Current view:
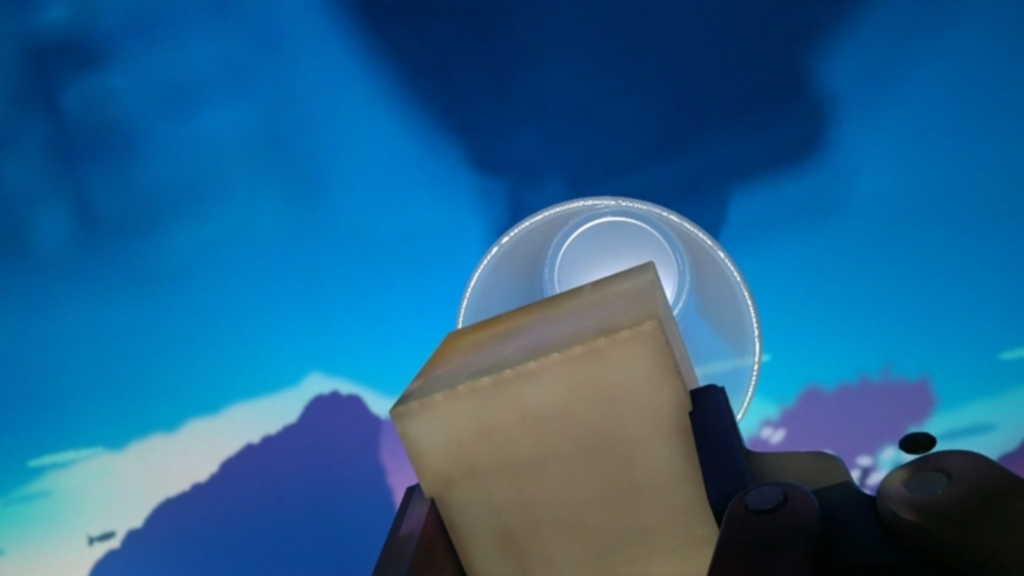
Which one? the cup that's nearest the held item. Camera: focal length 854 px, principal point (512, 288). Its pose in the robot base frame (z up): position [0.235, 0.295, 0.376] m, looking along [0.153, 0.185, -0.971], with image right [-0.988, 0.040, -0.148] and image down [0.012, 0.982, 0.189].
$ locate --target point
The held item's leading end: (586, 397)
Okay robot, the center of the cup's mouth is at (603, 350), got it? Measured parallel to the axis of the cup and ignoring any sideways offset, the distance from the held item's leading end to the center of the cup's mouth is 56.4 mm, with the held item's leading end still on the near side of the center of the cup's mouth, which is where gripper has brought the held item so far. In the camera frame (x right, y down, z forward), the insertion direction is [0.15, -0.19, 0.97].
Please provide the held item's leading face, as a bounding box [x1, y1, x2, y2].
[447, 259, 728, 523]

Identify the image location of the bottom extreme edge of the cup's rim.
(601, 487)

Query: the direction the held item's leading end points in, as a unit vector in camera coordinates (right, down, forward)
[0.14, -0.22, 0.96]

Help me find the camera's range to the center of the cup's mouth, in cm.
25.5 cm

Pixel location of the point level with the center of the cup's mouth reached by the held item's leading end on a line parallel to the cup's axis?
(598, 337)

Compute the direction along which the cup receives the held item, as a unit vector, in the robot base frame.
[0.00, 0.00, -1.00]

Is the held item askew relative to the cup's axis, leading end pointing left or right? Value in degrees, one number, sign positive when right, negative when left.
0

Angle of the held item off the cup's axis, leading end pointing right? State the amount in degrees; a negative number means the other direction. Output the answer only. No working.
0

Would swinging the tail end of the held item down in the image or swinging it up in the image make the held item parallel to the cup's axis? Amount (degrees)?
up, 2°

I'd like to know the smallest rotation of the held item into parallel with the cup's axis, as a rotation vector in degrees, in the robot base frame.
[2, 0, 0]

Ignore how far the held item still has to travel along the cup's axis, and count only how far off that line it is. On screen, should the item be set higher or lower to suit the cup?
lower

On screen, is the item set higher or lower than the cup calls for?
higher

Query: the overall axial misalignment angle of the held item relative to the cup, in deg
2°
